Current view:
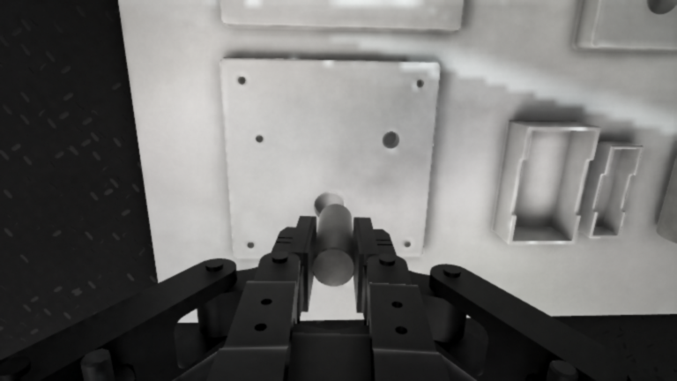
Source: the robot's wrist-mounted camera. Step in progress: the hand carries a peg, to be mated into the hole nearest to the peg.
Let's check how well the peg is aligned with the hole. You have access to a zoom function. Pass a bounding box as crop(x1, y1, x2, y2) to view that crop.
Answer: crop(250, 160, 390, 300)
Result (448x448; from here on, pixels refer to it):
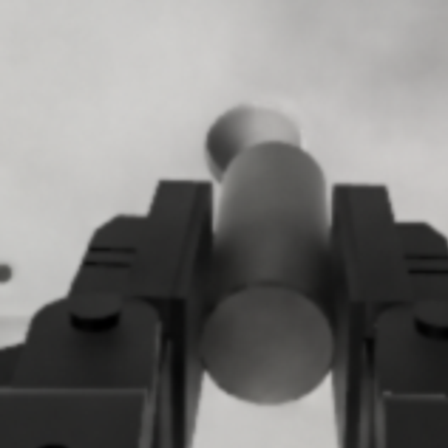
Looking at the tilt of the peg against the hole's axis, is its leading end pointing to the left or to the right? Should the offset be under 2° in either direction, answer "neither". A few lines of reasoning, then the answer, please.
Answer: Leading end at x=273, y=189
30 mm back along its center line: x=270, y=273
If it were straight, that would be at x=284, y=276
The difference has a component of 13.9 px to the left
At about 7.7 px/mm, that's 13.9 / 7.7 = 1.8 mm
Its back end leans asin(1.8 / 30) = 3° that way, so its leading end points to the right
So: right
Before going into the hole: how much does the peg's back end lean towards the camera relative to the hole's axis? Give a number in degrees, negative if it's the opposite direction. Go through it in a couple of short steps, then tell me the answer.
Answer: If it were straight, the peg would be seen about 22° from end-on
It's seen about 21° from end-on
Its back end leans 22 - 21 = 1° nearer to the camera, so its leading end points further from the camera
So: 1
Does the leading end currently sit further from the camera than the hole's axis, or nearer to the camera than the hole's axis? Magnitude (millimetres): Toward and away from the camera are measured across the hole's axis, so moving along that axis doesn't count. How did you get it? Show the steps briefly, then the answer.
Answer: Leading end at x=273, y=189, hole at x=255, y=150
Gap along the axis ≈ 25.5 mm
Pushed straight in, it lands at x=267, y=135
Its miss has a component of 13.9 px nearer to the camera
Scale that way ≈ 5.39 px/mm
Offset = 13.9 / 5.39 = 2.6 mm
So: 2.6 mm nearer
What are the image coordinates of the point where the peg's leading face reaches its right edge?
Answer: x=326, y=185
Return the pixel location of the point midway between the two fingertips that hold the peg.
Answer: x=270, y=274
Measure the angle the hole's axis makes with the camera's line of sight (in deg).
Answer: 20
